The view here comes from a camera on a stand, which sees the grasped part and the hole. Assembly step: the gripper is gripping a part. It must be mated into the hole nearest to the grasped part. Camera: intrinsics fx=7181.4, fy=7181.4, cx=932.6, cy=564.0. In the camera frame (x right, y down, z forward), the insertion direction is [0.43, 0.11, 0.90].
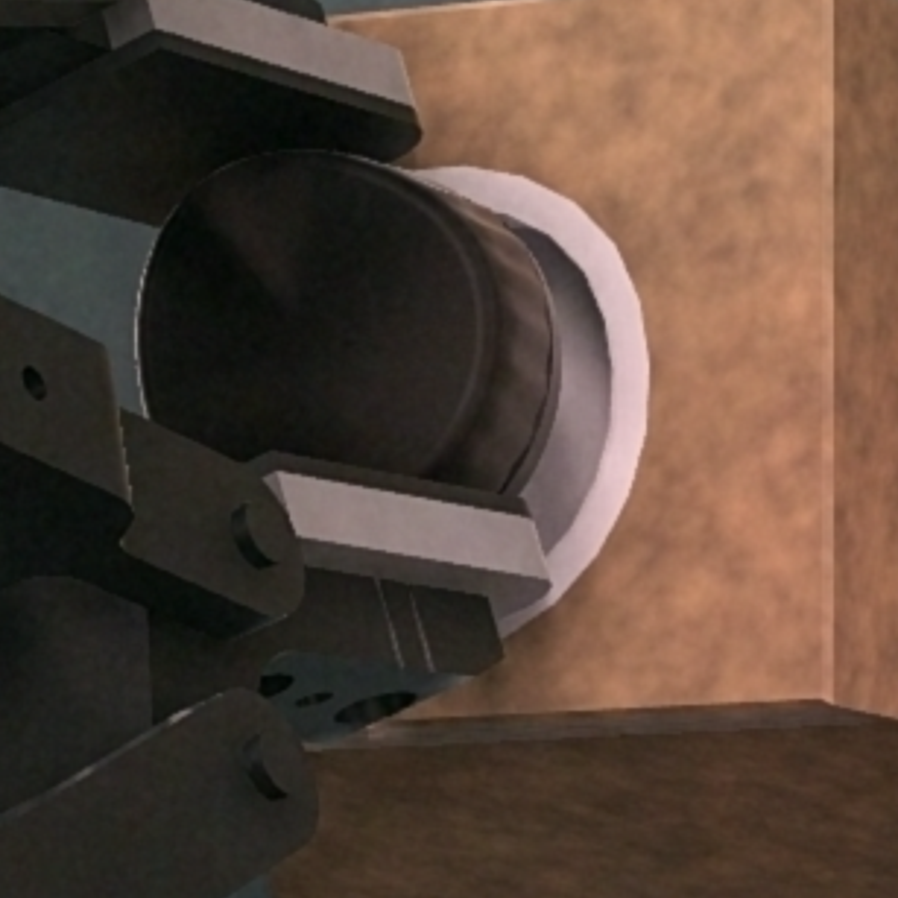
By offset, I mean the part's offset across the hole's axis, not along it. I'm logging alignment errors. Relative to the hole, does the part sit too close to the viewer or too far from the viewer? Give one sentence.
It sits too far from the viewer.

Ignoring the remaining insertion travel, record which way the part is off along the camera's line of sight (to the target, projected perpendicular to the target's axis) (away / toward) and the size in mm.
Away, 1.6 mm

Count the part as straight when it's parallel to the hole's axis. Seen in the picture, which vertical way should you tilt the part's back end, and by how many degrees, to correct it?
Down, 6°

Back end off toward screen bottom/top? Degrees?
Toward screen top, 6°

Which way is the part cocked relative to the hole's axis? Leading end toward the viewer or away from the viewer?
Away

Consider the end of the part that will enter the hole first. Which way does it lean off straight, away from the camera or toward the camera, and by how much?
Away from the camera, 9°

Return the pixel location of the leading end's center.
[375, 379]

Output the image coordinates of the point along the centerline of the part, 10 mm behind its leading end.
[332, 353]

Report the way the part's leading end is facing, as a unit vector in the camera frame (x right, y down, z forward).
[0.25, 0.18, 0.95]

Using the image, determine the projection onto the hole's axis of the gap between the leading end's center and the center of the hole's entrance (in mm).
6.1

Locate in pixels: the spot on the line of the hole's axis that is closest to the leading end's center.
[389, 396]

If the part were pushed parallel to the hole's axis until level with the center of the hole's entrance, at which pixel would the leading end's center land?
[413, 390]

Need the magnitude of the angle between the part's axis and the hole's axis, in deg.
11
